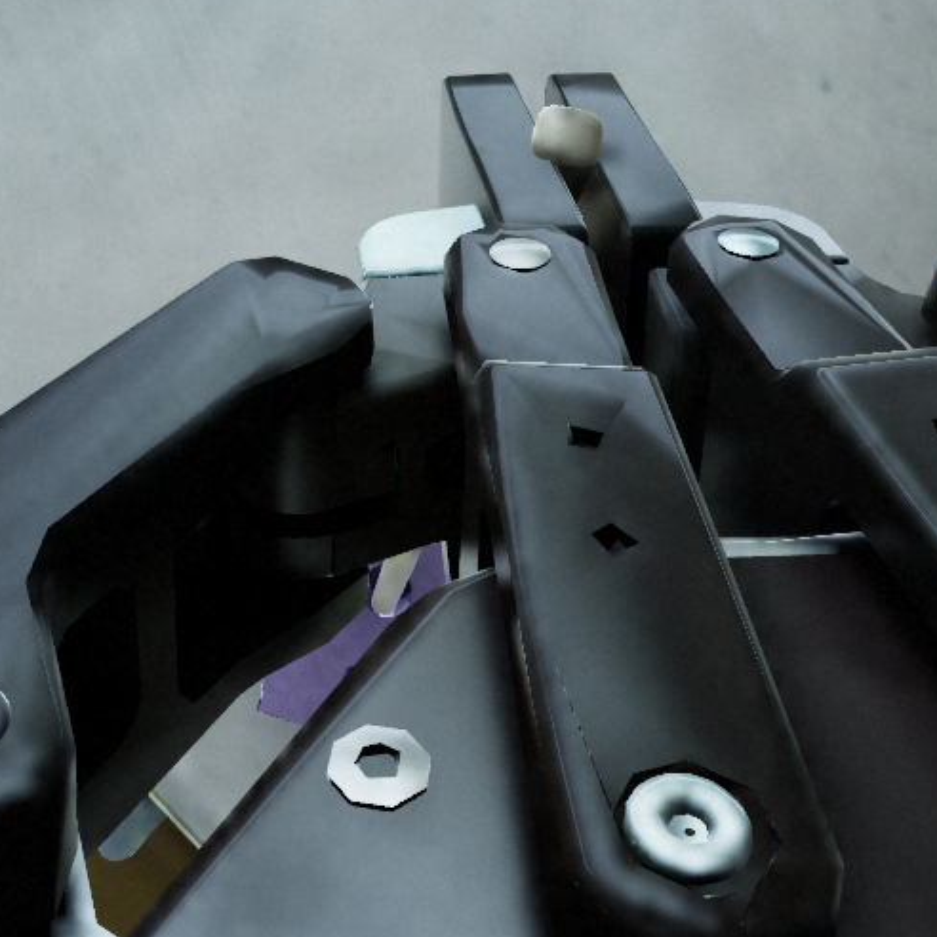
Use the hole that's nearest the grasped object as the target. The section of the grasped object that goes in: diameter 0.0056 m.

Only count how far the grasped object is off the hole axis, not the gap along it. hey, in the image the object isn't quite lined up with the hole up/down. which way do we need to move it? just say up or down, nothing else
up

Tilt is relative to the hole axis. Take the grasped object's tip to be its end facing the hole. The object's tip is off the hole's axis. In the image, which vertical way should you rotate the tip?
Up

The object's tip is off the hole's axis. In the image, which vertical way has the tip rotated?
Down

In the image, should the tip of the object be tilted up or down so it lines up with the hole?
up

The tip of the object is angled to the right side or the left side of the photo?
It is angled to the left side.

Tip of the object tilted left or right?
Left

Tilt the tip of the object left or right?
Right
